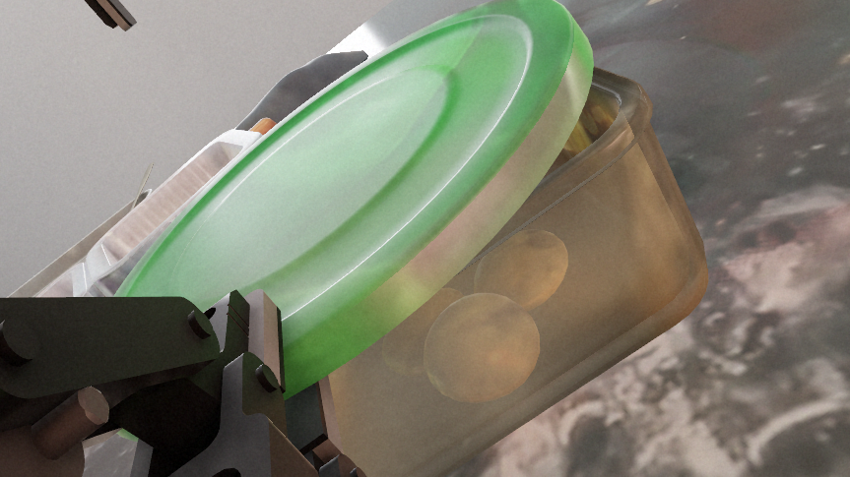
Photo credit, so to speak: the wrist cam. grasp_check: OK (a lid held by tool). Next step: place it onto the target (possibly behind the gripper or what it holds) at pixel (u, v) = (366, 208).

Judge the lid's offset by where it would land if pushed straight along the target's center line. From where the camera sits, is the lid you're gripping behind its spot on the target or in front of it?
In front

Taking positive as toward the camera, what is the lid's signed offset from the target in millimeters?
+10.7 mm

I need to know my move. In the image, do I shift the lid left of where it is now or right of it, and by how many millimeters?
Right of it, 9.8 mm
